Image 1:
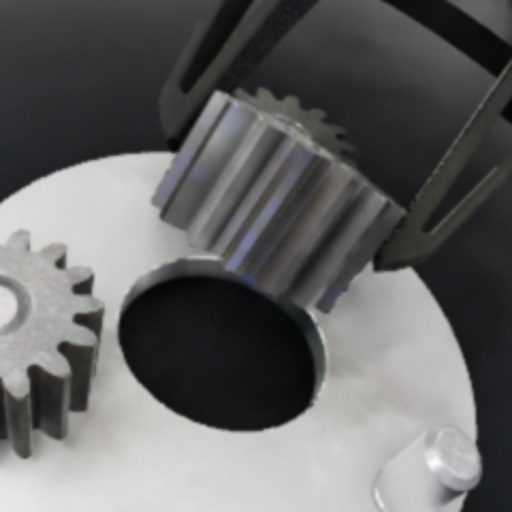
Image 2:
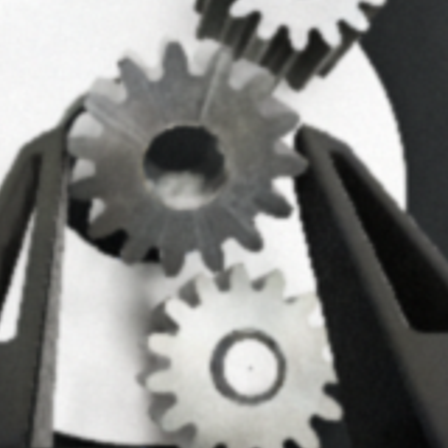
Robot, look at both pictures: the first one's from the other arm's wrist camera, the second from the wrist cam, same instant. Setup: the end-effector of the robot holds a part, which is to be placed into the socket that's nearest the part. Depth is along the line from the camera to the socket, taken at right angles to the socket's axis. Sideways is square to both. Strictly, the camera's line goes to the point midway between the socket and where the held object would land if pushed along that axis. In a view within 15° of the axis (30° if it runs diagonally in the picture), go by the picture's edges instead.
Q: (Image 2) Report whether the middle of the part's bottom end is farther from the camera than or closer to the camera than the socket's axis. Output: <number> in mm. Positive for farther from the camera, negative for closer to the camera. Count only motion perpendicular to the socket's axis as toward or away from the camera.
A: -0.6

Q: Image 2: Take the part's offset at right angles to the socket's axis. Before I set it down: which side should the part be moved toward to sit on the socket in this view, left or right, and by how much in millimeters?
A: Left, 4.6 millimeters

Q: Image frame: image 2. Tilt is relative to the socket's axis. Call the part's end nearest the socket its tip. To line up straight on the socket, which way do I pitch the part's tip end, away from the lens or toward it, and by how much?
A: Toward the lens, 31°
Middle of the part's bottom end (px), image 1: (244, 249)
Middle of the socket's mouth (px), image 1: (226, 336)
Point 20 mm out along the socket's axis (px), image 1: (249, 283)
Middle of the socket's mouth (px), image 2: (145, 165)
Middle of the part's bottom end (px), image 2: (176, 138)
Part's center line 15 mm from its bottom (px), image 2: (180, 153)
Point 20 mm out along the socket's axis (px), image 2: (153, 138)
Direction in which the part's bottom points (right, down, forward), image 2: [0.01, -0.34, 0.94]
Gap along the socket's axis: 26.0 mm
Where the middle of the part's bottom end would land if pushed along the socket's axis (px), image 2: (161, 173)
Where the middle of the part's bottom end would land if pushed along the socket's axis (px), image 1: (215, 321)

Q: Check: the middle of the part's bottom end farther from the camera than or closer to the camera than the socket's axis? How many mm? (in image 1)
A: 2.9 mm farther

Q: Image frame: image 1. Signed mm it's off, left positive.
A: 3.6 mm

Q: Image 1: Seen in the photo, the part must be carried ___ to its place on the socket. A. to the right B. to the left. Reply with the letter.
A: A
